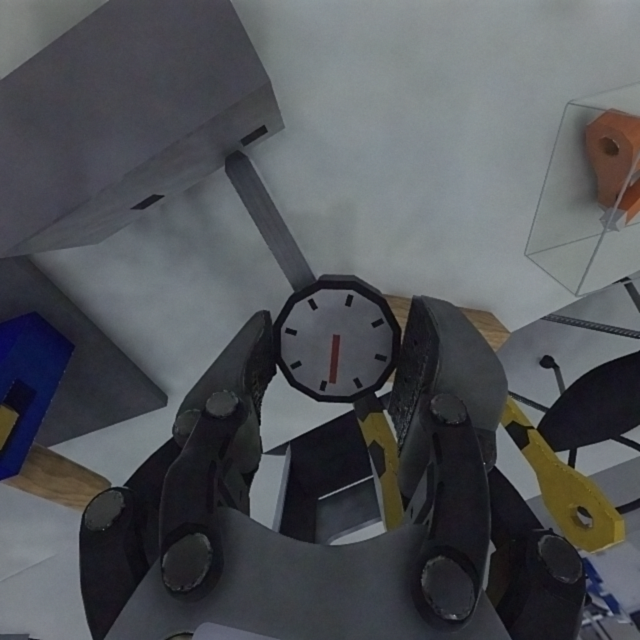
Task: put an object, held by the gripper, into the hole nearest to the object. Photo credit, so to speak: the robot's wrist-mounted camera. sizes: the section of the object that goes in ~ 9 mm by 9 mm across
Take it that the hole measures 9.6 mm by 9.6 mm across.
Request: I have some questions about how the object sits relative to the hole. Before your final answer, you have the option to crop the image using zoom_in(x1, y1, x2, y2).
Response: zoom_in(140, 110, 280, 250)
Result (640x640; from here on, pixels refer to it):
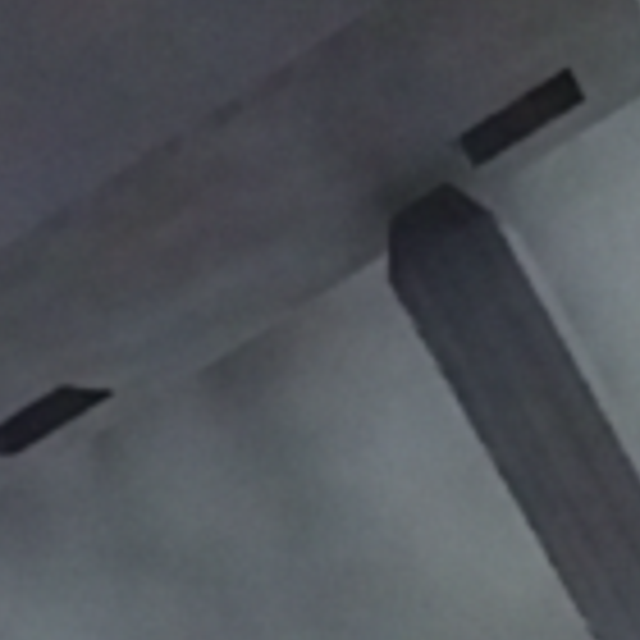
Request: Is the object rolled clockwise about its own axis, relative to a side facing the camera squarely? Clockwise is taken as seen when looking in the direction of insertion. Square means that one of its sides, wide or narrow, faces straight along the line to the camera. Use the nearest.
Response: no
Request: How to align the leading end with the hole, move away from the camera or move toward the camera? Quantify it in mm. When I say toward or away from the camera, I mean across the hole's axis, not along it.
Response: toward, 5 mm
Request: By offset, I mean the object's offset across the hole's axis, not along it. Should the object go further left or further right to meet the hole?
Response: right
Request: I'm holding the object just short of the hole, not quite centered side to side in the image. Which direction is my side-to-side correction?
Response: Rightward.
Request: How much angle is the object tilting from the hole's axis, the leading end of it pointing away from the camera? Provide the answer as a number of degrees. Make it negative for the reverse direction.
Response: 6.6
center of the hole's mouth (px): (518, 120)
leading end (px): (427, 207)
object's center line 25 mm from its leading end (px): (602, 513)
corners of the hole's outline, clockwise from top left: (445, 143), (568, 66), (586, 100), (474, 170)
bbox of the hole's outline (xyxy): [445, 66, 586, 170]
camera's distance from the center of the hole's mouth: 12.4 cm
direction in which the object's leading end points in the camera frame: [-0.49, -0.86, -0.16]
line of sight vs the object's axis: 70.4°
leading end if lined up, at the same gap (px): (522, 127)
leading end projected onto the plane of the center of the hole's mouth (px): (424, 201)
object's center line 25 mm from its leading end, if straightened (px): (603, 517)
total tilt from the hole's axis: 6.6°
